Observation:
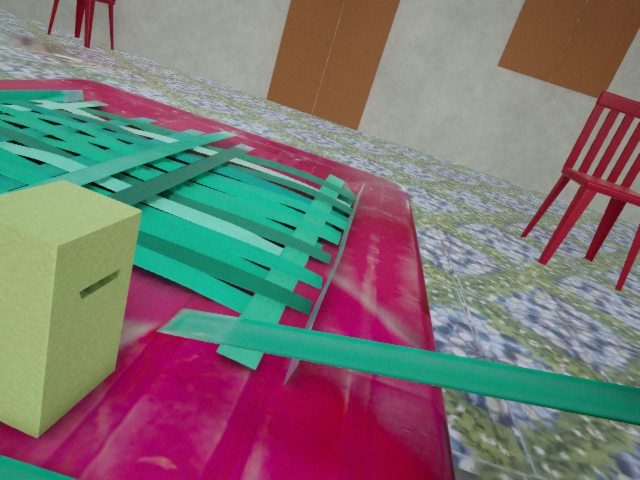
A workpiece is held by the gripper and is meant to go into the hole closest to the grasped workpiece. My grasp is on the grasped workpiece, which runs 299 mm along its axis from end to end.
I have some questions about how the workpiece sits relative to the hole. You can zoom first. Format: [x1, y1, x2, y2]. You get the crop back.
[0, 130, 350, 480]
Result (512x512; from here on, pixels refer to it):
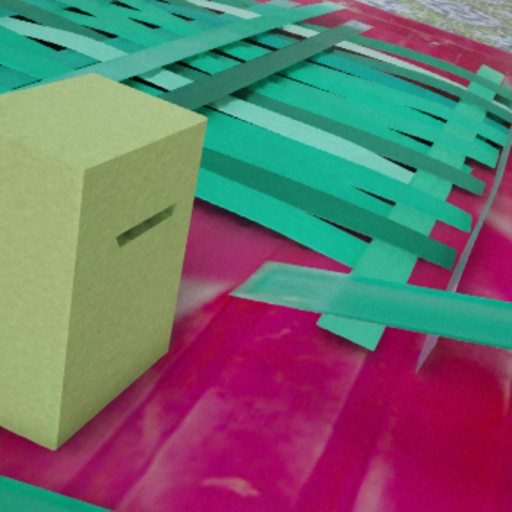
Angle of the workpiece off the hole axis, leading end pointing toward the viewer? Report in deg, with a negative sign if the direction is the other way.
-10
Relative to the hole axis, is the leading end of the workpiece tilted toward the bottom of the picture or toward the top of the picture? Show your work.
Leading end at (247, 277)
30 mm back along its center line: (384, 303)
If it were straight, that would be at (381, 333)
The difference has a component of 28.8 px toward the top of the picture
At about 5.23 px/mm, that's 28.8 / 5.23 = 5.5 mm
Its rear end leans asin(5.5 / 30) = 11° that way, so its leading end points toward the bottom of the picture
Answer: Down
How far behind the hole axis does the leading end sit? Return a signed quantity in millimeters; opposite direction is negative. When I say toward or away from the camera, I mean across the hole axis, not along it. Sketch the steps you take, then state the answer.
Leading end at (247, 277), hole at (147, 224)
Gap along the axis ≈ 18.1 mm
Pushed straight in, it lands at (169, 245)
Its miss has a component of 29.0 px away from the viewer
Scale that way ≈ 2.42 px/mm
Offset = 29.0 / 2.42 = 12.0 mm
Answer: 12.0
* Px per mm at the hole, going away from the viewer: 2.6
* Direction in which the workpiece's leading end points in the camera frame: [-0.97, -0.13, 0.22]
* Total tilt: 15 degrees
